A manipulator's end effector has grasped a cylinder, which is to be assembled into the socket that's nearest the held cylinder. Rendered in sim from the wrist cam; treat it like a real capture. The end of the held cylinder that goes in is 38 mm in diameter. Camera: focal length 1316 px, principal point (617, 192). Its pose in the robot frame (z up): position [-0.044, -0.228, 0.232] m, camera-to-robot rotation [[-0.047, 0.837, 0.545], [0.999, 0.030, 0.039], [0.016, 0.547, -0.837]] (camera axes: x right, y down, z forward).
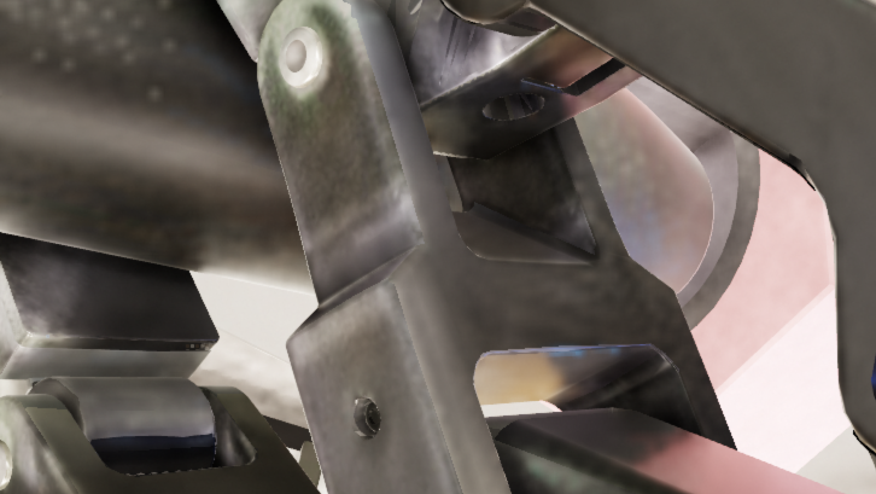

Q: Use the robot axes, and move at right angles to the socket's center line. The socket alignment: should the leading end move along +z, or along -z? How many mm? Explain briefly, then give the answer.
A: Move toward the bottom of the picture ≈ -2.9 mm, along [0.81, -0.26, 0.53]
Move to the far side ≈ 9.7 mm, along [0.24, -0.67, -0.70]
z: -2.9 × 0.53 + 9.7 × -0.7 = -8.3 mm
=> -z, 8.3 mm
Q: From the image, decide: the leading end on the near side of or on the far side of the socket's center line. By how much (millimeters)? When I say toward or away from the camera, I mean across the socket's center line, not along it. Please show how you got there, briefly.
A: Leading end at (651, 226), socket at (629, 200)
Gap along the axis ≈ 4.3 mm
Pushed straight in, it lands at (669, 232)
Its miss has a component of 47.6 px to the near side
Scale that way ≈ 4.94 px/mm
Offset = 47.6 / 4.94 = 9.6 mm
=> Near side, 9.6 mm
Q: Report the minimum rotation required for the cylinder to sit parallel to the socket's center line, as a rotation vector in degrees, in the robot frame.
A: [0, 1, 1]
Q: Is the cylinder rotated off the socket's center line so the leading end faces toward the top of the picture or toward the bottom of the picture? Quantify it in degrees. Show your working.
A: Leading end at (651, 226)
50 mm back along its center line: (381, 140)
If it were straight, that would be at (379, 146)
The difference has a component of 6.7 px toward the top of the picture
At about 8.48 px/mm, that's 6.7 / 8.48 = 0.8 mm
Its rear end leans asin(0.8 / 50) = 1° that way, so its leading end points toward the bottom of the picture
=> Down, 1°
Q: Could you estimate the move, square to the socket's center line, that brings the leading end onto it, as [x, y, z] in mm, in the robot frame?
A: [0.0, -5.7, -8.3]
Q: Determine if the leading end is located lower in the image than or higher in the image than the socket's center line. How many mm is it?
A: Lower, 2.9 mm
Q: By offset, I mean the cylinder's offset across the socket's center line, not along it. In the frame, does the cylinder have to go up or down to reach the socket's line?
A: It has to go up in the frame.
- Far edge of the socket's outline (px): (541, 174)
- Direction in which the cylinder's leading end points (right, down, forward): [0.66, 0.22, 0.72]
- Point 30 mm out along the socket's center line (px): (486, 155)
